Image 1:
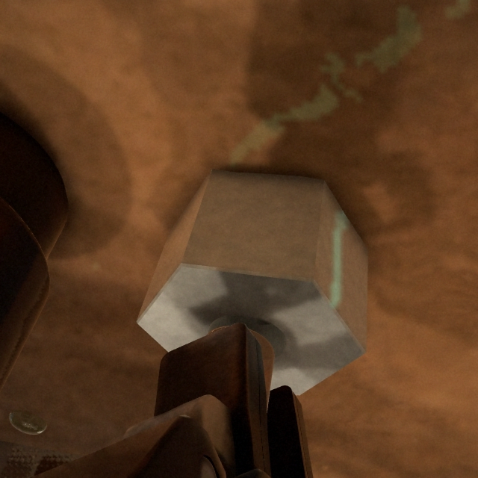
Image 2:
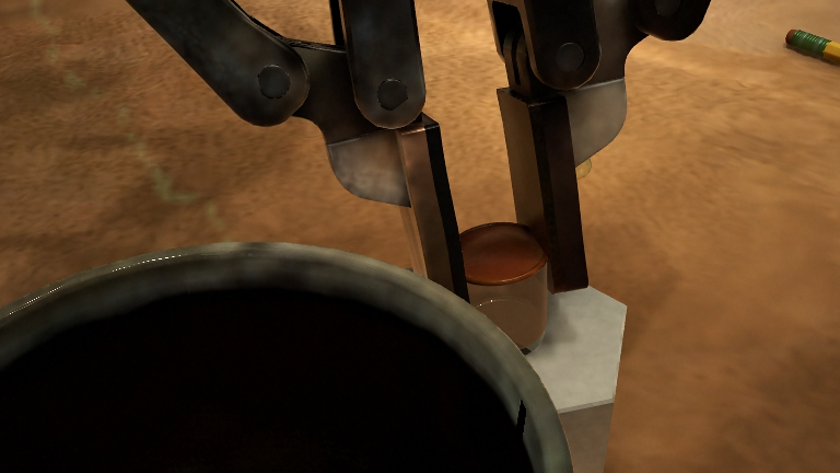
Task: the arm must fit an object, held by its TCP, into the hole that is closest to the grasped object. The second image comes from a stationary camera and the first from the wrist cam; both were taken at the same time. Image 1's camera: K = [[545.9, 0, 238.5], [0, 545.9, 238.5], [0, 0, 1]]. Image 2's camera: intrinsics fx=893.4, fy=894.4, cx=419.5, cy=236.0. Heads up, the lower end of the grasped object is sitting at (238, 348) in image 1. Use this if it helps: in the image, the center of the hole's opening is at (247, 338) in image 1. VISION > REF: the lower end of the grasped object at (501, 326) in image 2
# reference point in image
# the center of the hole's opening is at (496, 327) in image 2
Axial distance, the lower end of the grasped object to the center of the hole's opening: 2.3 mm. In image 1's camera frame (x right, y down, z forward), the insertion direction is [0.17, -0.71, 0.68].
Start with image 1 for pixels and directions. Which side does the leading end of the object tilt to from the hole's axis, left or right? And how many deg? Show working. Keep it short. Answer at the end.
Leading end at (238, 348)
10 mm back along its center line: (231, 381)
If it were straight, that would be at (231, 383)
The difference has a component of 0.8 px left
At about 4.21 px/mm, that's 0.8 / 4.21 = 0.2 mm
Its tail end leans asin(0.2 / 10) = 1° that way, so its leading end points right
Final answer: 1° right
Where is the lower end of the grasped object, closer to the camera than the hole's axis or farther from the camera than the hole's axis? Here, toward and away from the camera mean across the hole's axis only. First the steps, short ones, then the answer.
Image 1: leading end at (238, 348), hole at (247, 338)
Image 2: leading end at (501, 326), hole at (496, 327)
Let g be the gap along the axis, d the offset away from image 1's camera, and s the offset to the right in image 1
s ≈ -1.6 mm
In image 1 it looks 2.8 mm out along the axis: 0.84 g + 0.55 d = 2.8
In image 2 it looks 1.1 mm across the axis (right is positive): 0.96 d + 0.29 s = 1.1
Solving: g = 2.3 mm, d = 1.6 mm
Final answer: Farther
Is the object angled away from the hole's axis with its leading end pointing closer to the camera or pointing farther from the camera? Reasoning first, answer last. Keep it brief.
If it were straight, the object would be seen about 58° from end-on
It's seen about 52° from end-on
Its tail end leans 58 - 52 = 6° closer to the camera, so its leading end points farther from the camera
Final answer: Farther
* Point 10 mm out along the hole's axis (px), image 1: (240, 373)
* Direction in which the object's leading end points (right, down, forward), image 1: [0.18, -0.63, 0.75]
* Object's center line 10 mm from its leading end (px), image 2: (498, 286)
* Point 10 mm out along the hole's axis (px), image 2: (498, 289)
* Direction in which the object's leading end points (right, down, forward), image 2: [0.11, 0.83, 0.55]
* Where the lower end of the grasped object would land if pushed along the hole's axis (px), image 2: (501, 334)
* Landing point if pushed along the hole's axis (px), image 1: (240, 340)
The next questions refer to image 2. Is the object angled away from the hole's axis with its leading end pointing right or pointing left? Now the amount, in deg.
6° right
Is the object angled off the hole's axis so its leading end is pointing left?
No
